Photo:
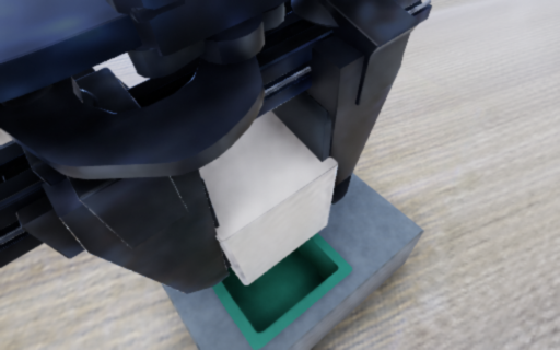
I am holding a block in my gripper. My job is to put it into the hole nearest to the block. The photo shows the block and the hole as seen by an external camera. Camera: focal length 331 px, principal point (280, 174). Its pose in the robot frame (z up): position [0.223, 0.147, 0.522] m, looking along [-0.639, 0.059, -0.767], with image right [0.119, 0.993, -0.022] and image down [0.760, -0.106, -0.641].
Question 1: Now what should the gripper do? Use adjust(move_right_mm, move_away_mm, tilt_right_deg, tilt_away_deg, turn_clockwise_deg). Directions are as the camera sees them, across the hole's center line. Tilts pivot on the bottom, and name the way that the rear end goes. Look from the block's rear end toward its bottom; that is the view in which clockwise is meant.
adjust(2.1, -7.5, 1, 5, 0)
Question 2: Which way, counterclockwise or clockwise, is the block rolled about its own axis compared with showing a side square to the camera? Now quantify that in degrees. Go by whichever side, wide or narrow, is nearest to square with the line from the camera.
Counterclockwise, 26.6 deg
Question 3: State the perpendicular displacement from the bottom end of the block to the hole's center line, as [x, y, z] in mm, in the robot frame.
[7.4, 2.2, 0.0]
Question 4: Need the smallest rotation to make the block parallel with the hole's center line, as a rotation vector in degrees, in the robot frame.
[-1, -5, 0]
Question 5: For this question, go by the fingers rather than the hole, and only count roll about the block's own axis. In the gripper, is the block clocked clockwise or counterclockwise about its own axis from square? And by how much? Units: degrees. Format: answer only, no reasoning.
Clockwise, 0.7 deg
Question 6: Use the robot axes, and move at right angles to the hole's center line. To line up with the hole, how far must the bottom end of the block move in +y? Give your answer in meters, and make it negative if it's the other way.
0.002
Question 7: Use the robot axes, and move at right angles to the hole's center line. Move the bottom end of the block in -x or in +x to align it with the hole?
+x
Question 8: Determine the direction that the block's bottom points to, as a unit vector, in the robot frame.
[-0.09, 0.02, -1.00]
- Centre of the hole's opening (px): (270, 262)
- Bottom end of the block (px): (258, 218)
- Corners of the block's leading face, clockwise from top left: (190, 212), (269, 162), (328, 224), (244, 288)
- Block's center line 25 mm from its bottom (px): (249, 169)
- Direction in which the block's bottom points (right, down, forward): [0.03, 0.57, 0.82]
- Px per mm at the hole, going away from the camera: 2.9
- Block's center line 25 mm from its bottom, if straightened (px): (251, 162)
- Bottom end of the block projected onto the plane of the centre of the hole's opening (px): (261, 242)
